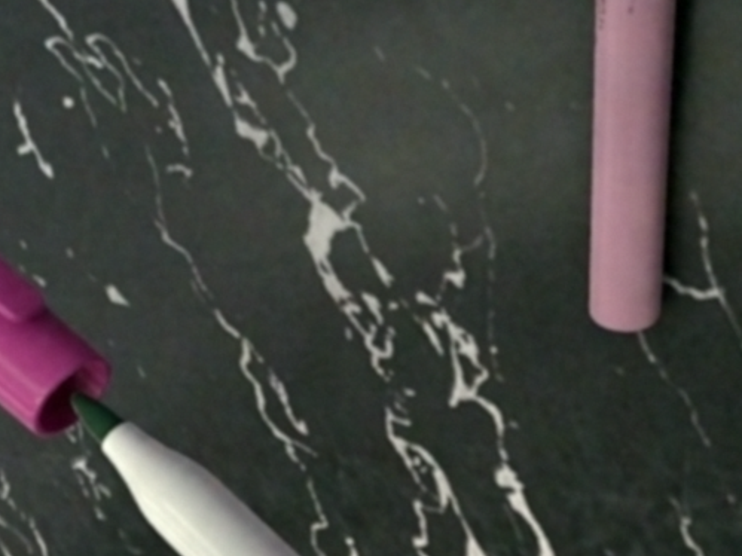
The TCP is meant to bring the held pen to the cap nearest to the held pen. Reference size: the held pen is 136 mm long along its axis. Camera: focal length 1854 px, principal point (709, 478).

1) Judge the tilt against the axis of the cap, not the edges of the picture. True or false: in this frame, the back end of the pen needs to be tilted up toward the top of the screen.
True
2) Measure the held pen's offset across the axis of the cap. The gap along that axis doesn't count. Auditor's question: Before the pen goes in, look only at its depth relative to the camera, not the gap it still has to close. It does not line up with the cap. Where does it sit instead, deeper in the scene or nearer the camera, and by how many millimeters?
Nearer the camera, 1.0 mm
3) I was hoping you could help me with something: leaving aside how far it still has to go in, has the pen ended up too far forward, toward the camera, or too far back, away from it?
forward
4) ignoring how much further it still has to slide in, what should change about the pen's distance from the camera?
make it farther
